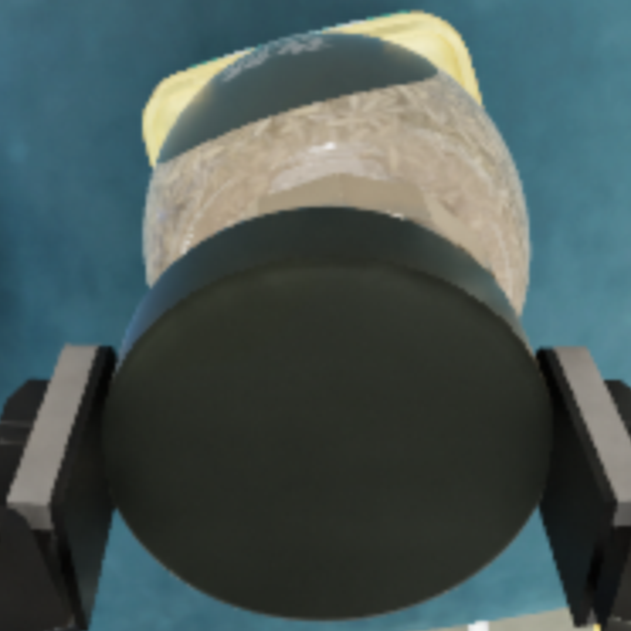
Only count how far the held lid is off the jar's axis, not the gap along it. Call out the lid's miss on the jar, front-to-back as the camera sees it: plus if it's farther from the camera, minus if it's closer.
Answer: -5.3 mm
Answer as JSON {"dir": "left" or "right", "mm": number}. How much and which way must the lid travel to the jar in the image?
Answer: {"dir": "right", "mm": 5.1}
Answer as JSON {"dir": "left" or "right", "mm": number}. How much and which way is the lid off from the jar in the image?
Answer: {"dir": "left", "mm": 5.1}
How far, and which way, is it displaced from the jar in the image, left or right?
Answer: 5.1 mm left
